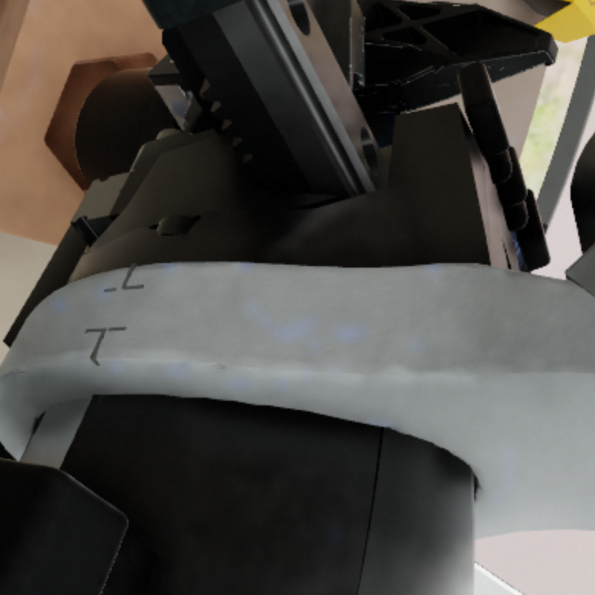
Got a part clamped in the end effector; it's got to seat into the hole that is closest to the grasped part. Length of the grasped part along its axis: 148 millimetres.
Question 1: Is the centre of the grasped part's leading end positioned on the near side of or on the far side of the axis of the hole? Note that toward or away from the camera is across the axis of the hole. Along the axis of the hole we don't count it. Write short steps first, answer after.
Leading end at (131, 138), hole at (124, 128)
Gap along the axis ≈ 8.8 mm
Pushed straight in, it lands at (121, 137)
Its miss has a component of 2.4 px to the near side
Scale that way ≈ 2.55 px/mm
Offset = 2.4 / 2.55 = 0.9 mm
Final answer: near side

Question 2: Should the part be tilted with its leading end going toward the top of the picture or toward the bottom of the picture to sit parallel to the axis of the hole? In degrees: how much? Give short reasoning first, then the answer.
Leading end at (131, 138)
50 mm back along its center line: (236, 144)
If it were straight, that would be at (201, 143)
The difference has a component of 0.1 px toward the top of the picture
At about 3.42 px/mm, that's 0.1 / 3.42 = 0.0 mm
Its tail end leans asin(0.0 / 50) = 0° that way
Final answer: 0°

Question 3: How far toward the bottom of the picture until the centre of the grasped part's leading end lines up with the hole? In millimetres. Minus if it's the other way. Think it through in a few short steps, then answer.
Leading end at (131, 138), hole at (124, 128)
Gap along the axis ≈ 8.8 mm
Pushed straight in, it lands at (121, 137)
Its miss has a component of 9.4 px toward the bottom of the picture
Scale that way ≈ 2.71 px/mm
Offset = 9.4 / 2.71 = 3.5 mm
Final answer: -3.5

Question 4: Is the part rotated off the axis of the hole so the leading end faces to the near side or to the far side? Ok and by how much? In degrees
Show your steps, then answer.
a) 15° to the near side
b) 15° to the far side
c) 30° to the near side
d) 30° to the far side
If it were straight, the part would be seen about 23° from end-on
It's seen about 38° from end-on
Its tail end leans 38 - 23 = 15° to the far side, so its leading end points to the near side
Final answer: a
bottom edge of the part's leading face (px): (127, 206)
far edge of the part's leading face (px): (182, 140)
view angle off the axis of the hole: 23°
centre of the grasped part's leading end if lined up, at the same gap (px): (134, 128)
